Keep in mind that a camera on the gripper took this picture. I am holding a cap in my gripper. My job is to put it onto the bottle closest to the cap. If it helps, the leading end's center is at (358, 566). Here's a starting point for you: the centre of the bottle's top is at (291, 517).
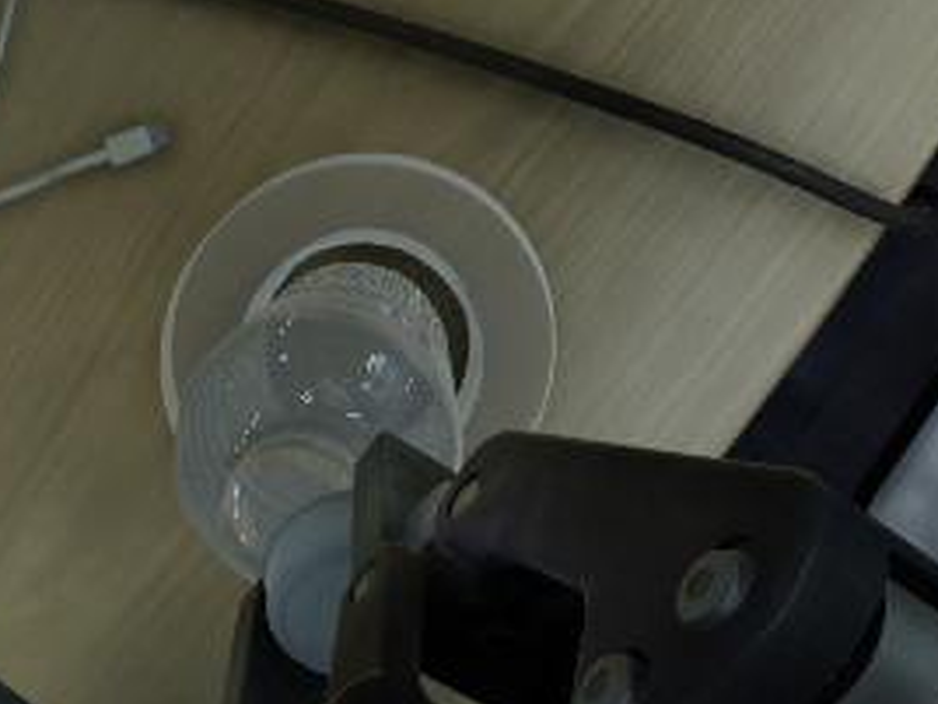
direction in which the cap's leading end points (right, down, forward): [-0.03, -0.25, 0.97]
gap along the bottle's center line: 27 mm
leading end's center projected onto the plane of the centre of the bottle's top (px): (367, 514)
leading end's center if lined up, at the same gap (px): (270, 569)
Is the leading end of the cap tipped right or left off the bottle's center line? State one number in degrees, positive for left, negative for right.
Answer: +9
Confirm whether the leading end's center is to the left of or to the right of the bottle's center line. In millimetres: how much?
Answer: 13 mm right
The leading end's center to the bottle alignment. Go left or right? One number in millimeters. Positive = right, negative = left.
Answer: -13
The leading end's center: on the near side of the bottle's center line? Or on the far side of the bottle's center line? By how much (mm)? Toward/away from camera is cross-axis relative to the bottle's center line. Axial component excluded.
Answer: 4 mm to the near side
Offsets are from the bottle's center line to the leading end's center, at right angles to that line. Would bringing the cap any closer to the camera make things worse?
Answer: Yes
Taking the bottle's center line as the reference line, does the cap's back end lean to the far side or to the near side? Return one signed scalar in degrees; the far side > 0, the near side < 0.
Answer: +14
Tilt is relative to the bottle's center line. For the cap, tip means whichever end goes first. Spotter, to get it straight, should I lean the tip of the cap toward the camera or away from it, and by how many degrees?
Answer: Away from the camera, 14°
